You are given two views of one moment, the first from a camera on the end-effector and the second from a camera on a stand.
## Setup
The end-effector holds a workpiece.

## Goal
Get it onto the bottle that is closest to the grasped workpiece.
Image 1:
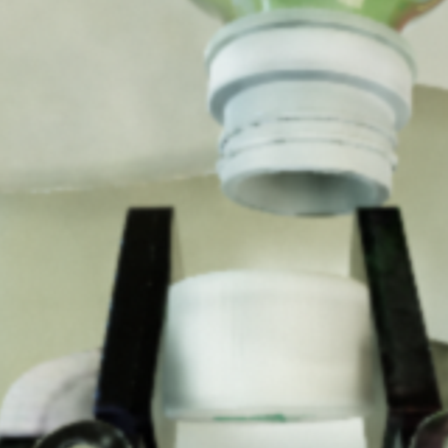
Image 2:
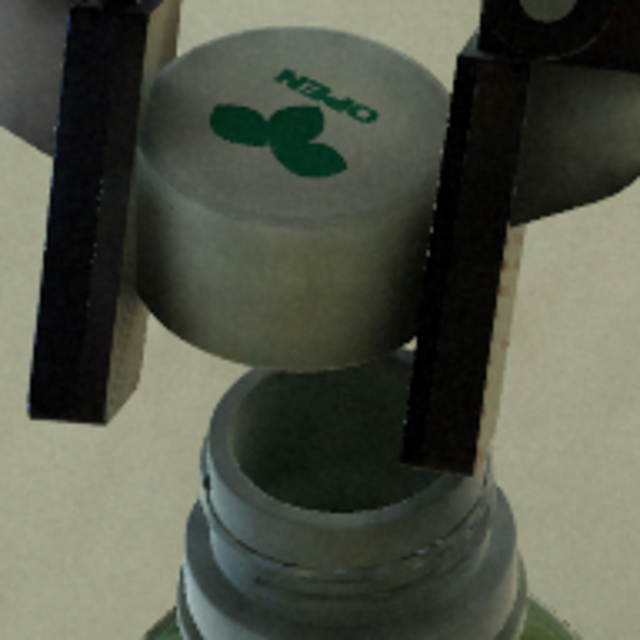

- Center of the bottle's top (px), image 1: (305, 194)
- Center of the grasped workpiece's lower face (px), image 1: (267, 293)
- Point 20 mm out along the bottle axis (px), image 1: (299, 327)
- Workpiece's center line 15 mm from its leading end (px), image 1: (269, 400)
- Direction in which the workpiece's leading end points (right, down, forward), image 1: [-0.02, -0.97, 0.23]
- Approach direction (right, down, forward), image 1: [0.05, -0.98, 0.19]
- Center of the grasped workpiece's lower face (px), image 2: (293, 270)
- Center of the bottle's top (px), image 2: (345, 431)
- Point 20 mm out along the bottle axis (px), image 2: (337, 269)
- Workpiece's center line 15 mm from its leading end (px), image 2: (298, 140)
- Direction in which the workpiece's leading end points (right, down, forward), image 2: [-0.02, 0.78, 0.63]
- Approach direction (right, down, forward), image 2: [0.06, 0.75, 0.66]
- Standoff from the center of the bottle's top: 15.9 mm
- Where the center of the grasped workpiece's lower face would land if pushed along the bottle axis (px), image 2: (300, 399)
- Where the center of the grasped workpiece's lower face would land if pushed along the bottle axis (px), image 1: (273, 185)
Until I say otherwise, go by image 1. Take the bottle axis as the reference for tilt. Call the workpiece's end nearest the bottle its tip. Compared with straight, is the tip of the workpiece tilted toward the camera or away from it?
The tip is tilted 2.8° away from the camera.
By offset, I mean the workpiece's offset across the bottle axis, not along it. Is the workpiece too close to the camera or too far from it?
Too close
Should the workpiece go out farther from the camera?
Yes
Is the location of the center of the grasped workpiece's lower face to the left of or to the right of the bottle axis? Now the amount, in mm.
Left, 4.8 mm
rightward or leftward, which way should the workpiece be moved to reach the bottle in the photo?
rightward
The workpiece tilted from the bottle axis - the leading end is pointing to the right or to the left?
Left
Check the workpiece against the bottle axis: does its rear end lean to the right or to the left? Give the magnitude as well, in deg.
Right, 3.8°
